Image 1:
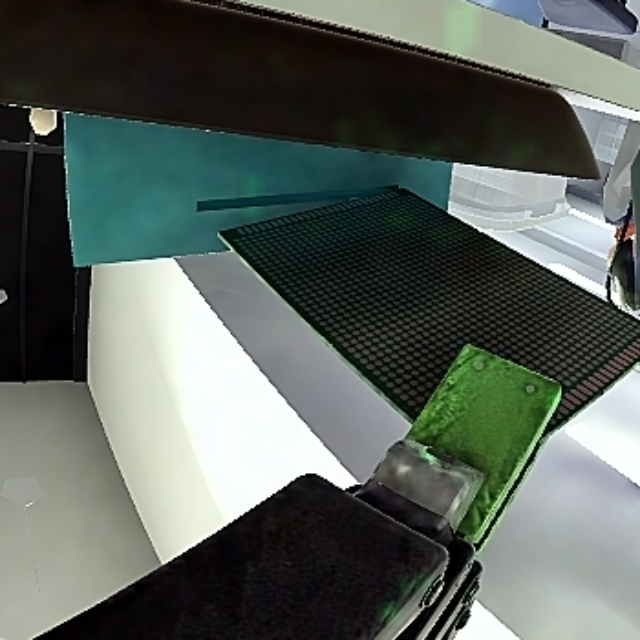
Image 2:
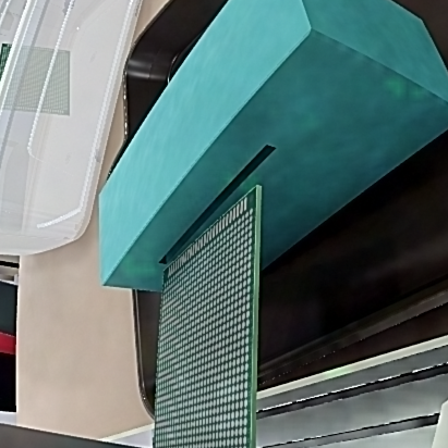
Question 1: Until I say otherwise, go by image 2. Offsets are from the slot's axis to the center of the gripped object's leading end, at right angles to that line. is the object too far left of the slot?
yes
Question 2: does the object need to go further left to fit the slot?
no
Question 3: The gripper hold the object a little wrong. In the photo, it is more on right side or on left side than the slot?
Left side
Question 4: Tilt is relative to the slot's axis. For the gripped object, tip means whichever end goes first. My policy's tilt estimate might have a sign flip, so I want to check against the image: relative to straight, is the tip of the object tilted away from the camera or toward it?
The tip is tilted toward the camera.
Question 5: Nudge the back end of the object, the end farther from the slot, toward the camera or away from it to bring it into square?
Toward the camera
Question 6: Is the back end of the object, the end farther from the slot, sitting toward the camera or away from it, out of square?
Away from it
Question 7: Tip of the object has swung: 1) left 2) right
2
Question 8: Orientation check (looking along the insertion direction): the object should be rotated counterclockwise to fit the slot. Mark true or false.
False
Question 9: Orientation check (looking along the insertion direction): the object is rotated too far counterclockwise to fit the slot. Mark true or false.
True
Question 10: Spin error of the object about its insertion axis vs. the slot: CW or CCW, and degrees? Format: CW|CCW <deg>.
CCW 3.9
